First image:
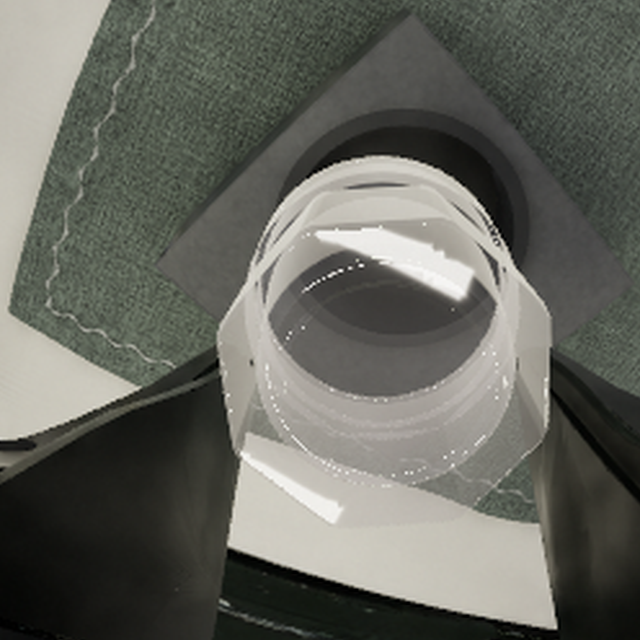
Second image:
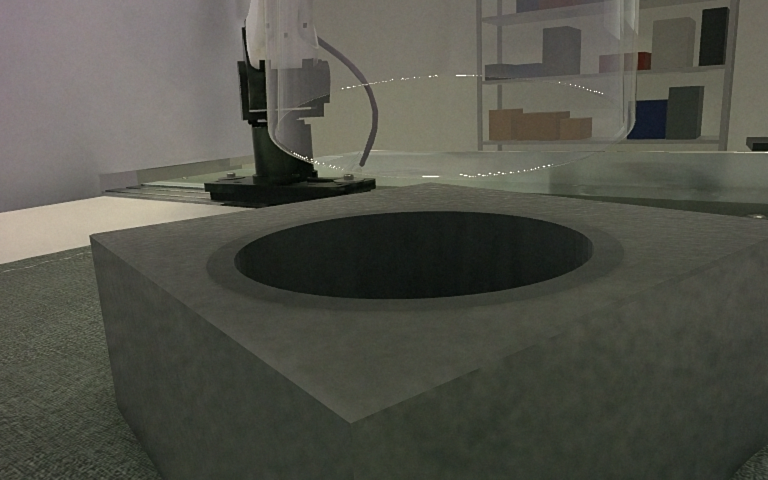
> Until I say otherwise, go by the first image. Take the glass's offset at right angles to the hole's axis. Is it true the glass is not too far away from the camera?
No
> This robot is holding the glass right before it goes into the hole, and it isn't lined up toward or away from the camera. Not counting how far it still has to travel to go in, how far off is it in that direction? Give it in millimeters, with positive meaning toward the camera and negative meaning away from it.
-2.8 mm
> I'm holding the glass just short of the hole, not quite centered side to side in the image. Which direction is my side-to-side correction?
Rightward.
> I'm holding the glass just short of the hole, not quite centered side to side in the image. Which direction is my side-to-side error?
Leftward.
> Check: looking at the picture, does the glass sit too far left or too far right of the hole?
Too far left
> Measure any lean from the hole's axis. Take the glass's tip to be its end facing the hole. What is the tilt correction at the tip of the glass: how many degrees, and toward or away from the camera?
15° toward the camera
